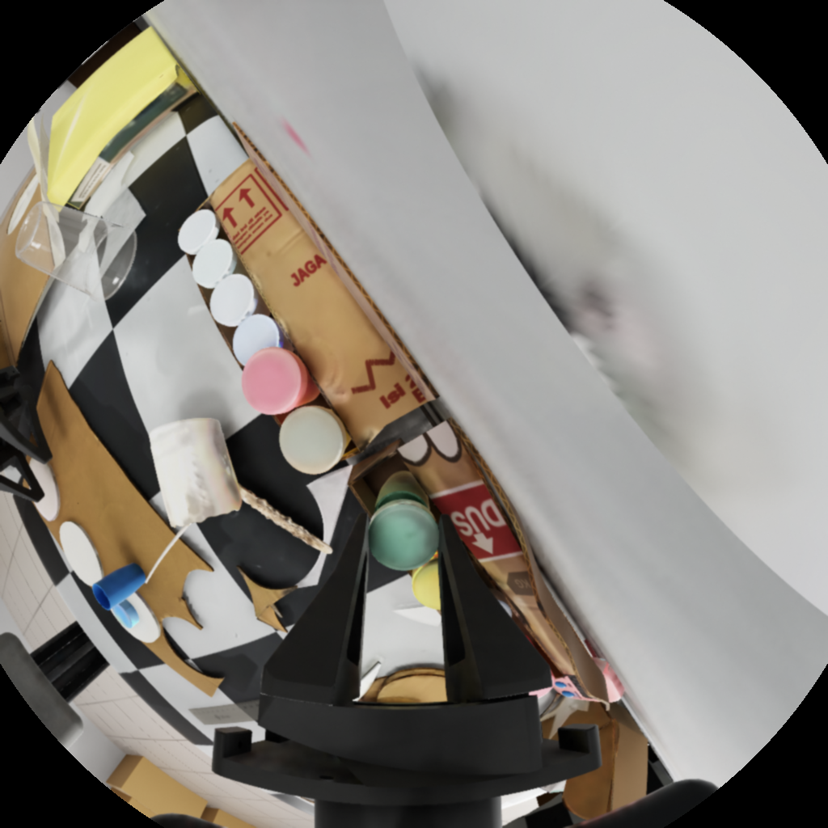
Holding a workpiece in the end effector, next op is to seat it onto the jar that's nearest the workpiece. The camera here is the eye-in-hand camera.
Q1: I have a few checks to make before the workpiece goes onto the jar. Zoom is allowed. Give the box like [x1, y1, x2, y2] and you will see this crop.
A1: [360, 480, 480, 600]
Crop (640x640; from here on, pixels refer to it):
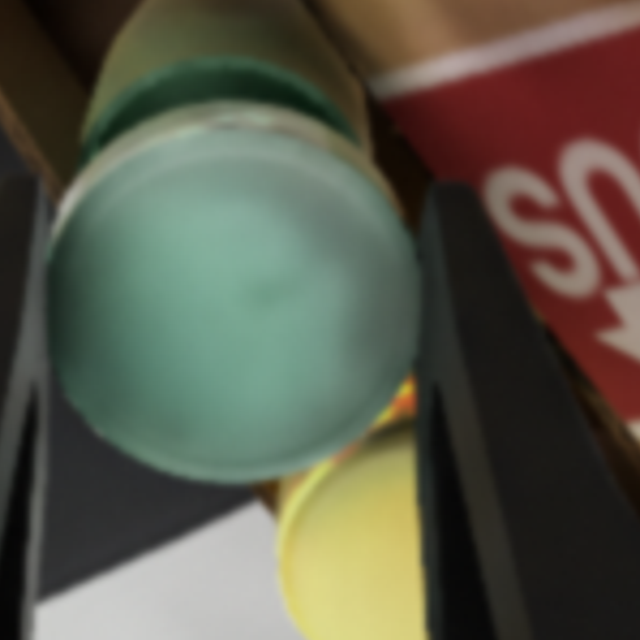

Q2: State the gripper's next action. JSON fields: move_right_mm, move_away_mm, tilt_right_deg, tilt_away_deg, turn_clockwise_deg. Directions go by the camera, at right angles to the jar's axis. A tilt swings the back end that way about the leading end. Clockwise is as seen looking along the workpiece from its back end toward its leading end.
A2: {"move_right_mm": -1.1, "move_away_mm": -5.4, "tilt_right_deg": -2, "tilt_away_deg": 5, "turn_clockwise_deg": 0}
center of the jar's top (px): (222, 196)
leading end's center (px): (230, 277)
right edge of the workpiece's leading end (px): (413, 285)
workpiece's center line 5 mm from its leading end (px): (232, 296)
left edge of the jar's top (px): (74, 184)
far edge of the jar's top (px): (213, 330)
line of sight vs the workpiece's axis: 19°
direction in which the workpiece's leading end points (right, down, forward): [-0.06, 0.02, 1.00]
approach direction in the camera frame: [-0.01, -0.05, 1.00]
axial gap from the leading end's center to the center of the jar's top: 4.6 mm
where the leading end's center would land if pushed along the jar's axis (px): (232, 255)
